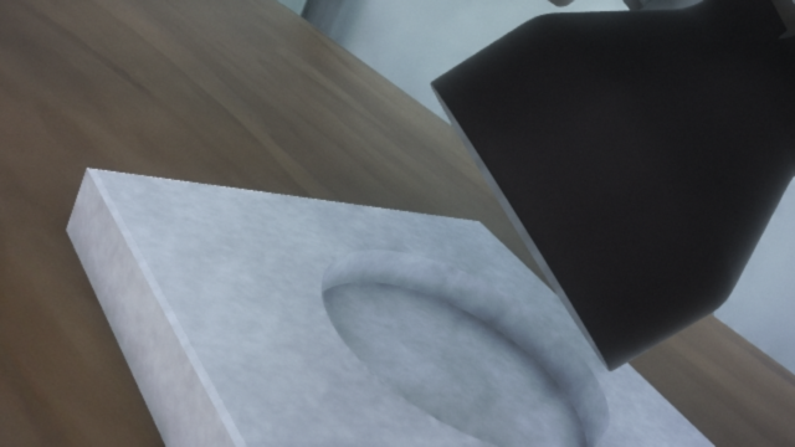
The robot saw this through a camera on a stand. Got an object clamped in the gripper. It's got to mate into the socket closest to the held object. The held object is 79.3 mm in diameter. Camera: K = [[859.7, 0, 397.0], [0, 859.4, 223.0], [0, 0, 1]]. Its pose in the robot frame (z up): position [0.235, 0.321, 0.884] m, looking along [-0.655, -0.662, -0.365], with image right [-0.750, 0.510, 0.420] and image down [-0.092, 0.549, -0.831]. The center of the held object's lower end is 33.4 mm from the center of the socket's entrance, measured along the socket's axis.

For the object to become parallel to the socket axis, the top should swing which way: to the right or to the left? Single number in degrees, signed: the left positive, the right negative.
29

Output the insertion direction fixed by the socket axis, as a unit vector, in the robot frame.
[0.00, 0.00, -1.00]

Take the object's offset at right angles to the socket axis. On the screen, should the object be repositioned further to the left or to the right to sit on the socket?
It should be repositioned further to the right.

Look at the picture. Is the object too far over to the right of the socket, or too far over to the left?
left

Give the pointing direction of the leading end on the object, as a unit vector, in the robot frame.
[0.53, -0.21, -0.83]

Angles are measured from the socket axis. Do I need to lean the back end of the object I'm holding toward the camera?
Yes.

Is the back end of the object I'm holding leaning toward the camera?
No.

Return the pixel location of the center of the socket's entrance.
(467, 340)

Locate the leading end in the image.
(517, 226)

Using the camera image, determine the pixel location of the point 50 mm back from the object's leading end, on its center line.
(702, 113)

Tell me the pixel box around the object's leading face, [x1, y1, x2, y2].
[430, 83, 609, 372]

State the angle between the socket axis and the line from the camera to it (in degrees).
64 deg

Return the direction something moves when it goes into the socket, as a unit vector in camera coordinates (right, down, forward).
[-0.42, 0.83, 0.36]

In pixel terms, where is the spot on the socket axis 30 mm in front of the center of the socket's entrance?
(524, 242)

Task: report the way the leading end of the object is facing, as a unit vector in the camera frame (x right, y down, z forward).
[-0.85, 0.52, 0.09]

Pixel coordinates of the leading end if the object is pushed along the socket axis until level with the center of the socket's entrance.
(455, 336)
